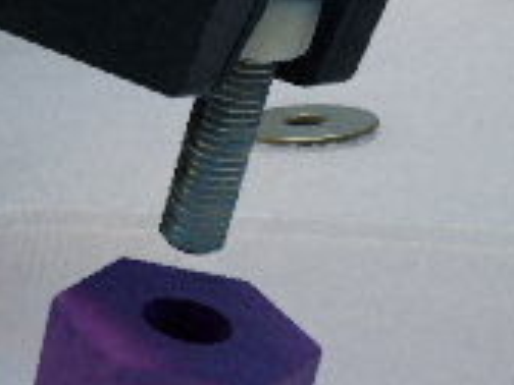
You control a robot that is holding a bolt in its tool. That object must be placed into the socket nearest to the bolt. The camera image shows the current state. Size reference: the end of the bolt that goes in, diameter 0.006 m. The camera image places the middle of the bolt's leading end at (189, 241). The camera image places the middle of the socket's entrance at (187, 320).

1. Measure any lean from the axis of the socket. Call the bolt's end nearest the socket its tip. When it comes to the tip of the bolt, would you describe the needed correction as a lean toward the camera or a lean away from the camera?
Toward
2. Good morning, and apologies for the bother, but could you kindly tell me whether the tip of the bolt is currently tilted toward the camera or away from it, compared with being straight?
Away
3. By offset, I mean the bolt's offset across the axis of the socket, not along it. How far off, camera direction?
1 mm too far from the camera.
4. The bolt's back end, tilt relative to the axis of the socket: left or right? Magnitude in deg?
right, 2°
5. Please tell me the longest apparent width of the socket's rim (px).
94 px
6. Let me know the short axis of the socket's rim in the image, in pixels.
42 px
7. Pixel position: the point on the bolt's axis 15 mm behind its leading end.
(231, 95)
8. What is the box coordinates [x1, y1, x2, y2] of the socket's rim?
[141, 297, 232, 344]
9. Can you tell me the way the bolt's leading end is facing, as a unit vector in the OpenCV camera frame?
[-0.14, 0.88, 0.46]
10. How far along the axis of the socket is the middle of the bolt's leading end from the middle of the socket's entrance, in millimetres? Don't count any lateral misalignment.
7 mm
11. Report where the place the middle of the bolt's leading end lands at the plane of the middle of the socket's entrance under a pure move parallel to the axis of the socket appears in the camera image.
(173, 309)
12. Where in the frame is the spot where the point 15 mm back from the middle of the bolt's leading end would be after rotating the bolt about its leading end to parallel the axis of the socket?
(225, 89)
